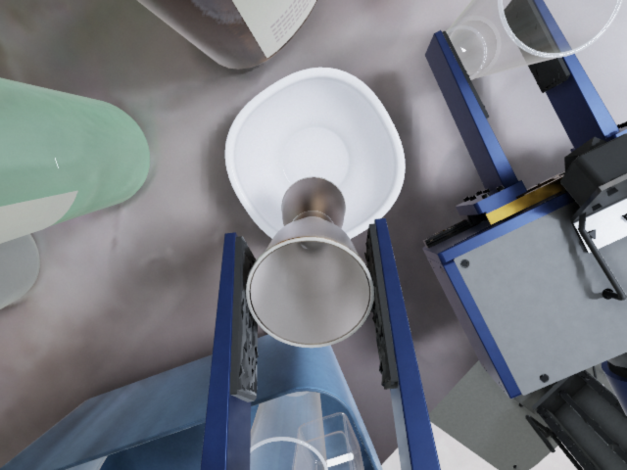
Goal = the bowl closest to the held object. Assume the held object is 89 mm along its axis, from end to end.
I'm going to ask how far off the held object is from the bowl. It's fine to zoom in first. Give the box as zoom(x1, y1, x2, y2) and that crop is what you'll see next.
zoom(100, 20, 480, 400)
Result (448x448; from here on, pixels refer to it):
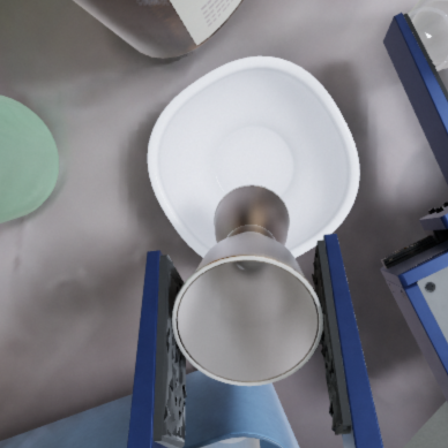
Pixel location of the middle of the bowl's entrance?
[253, 170]
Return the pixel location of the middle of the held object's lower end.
[251, 221]
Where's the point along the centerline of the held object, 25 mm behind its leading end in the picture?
[251, 241]
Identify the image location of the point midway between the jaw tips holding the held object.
[245, 264]
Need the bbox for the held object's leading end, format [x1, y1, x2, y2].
[213, 184, 289, 256]
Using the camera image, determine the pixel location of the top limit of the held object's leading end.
[251, 184]
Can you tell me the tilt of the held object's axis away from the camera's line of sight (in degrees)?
19
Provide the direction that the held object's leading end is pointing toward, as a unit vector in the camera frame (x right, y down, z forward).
[0.00, -0.40, 0.92]
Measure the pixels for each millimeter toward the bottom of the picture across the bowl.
2.0
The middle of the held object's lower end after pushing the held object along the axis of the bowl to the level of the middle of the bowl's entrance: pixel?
[252, 213]
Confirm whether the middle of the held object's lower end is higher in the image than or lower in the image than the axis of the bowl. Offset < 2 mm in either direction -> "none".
Lower
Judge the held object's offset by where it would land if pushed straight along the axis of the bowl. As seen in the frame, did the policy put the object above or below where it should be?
Below
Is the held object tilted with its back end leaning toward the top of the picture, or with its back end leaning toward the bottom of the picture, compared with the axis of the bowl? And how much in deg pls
10° down
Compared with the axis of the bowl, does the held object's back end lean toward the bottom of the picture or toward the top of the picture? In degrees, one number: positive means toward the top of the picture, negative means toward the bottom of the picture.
-10
